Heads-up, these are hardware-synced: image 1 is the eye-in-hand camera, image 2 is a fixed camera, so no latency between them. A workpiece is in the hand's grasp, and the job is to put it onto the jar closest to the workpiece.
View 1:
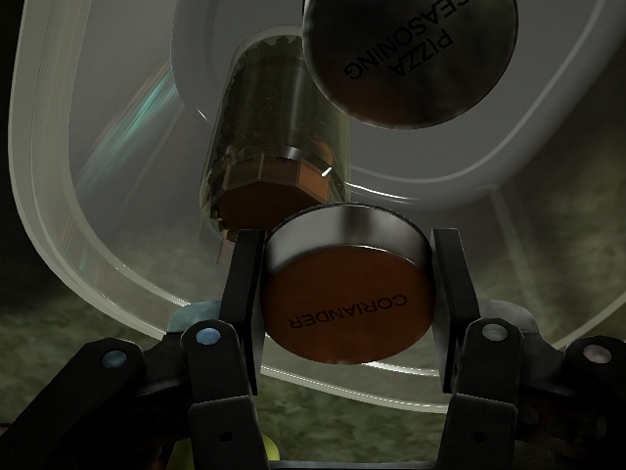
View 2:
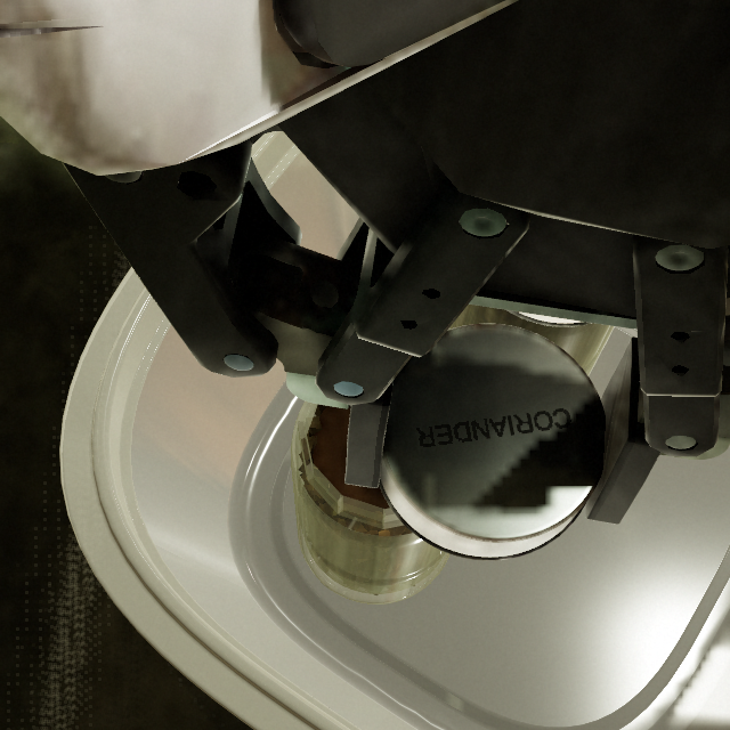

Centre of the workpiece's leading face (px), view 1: (345, 268)
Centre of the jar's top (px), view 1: (270, 235)
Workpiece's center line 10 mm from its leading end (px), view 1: (345, 297)
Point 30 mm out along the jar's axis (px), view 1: (259, 323)
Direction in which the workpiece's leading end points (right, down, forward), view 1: [0.02, -0.67, 0.74]
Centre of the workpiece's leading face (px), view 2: (484, 450)
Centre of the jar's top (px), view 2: (389, 425)
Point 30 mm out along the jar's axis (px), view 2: (396, 371)
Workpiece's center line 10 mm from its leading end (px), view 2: (490, 435)
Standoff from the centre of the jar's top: 7 mm
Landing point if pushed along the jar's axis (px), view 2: (480, 461)
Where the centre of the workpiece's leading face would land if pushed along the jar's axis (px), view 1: (345, 249)
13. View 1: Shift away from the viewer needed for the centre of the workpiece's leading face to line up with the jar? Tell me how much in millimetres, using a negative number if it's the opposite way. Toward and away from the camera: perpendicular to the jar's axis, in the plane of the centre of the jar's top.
-3
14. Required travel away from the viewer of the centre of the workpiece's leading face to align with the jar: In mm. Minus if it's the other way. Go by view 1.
-3
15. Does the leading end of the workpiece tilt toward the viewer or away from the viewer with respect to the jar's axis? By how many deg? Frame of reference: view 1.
Toward, 1°
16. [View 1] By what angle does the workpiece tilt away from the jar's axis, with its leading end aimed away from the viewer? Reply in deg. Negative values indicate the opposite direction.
-1
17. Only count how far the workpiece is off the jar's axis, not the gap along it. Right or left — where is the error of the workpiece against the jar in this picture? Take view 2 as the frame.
Right
